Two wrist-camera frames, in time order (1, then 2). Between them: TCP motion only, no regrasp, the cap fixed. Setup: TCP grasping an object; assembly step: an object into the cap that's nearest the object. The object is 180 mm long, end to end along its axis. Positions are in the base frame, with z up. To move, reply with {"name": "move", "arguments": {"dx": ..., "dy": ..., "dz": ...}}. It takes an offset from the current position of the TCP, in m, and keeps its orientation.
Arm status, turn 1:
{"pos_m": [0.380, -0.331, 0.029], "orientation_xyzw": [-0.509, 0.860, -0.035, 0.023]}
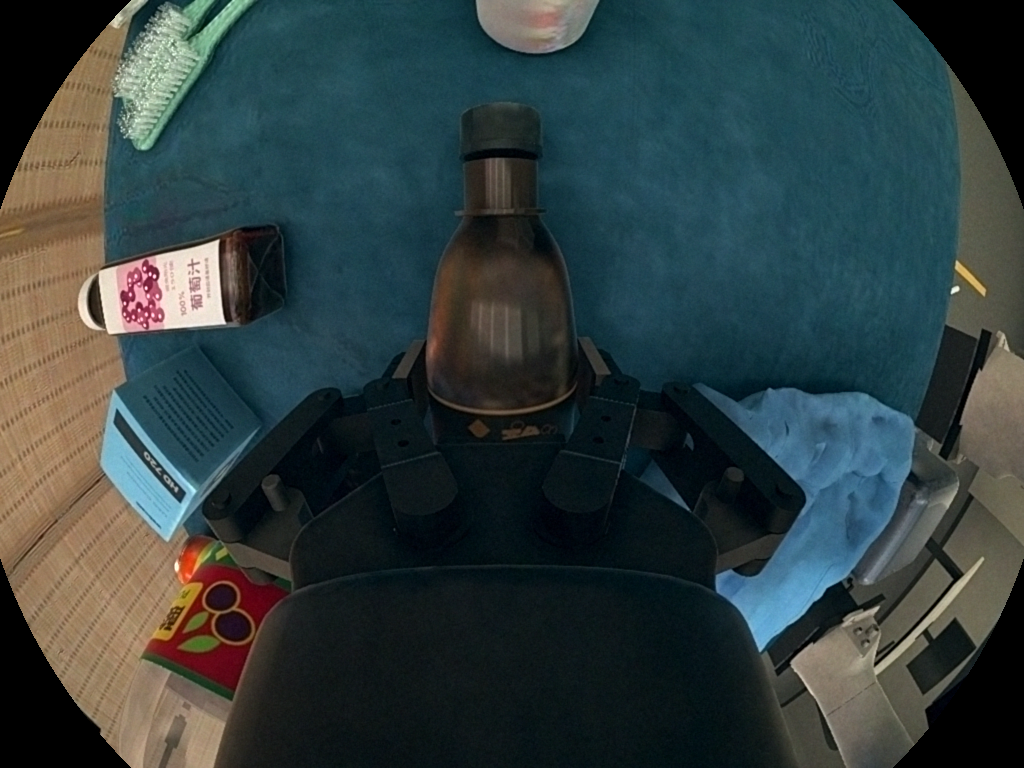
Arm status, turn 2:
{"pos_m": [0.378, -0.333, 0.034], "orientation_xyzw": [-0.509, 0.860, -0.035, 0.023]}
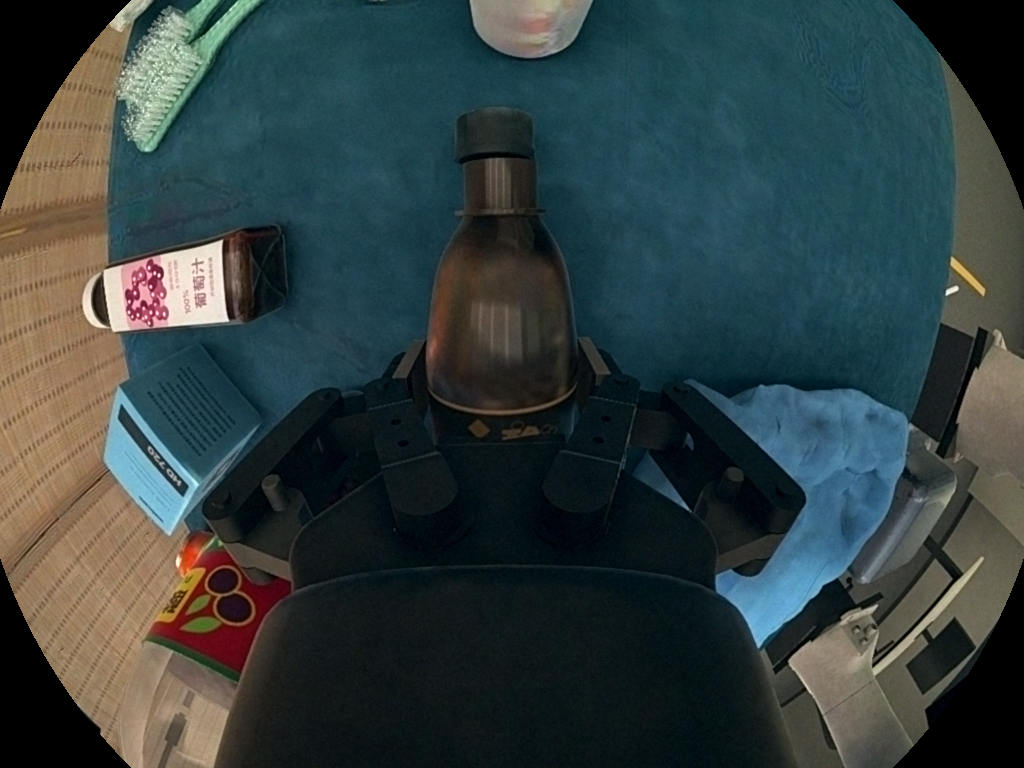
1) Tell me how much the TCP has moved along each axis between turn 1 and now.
[-0.002, -0.002, 0.005]

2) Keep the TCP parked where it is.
{"name": "move", "arguments": {"dx": 0.000, "dy": 0.000, "dz": 0.000}}
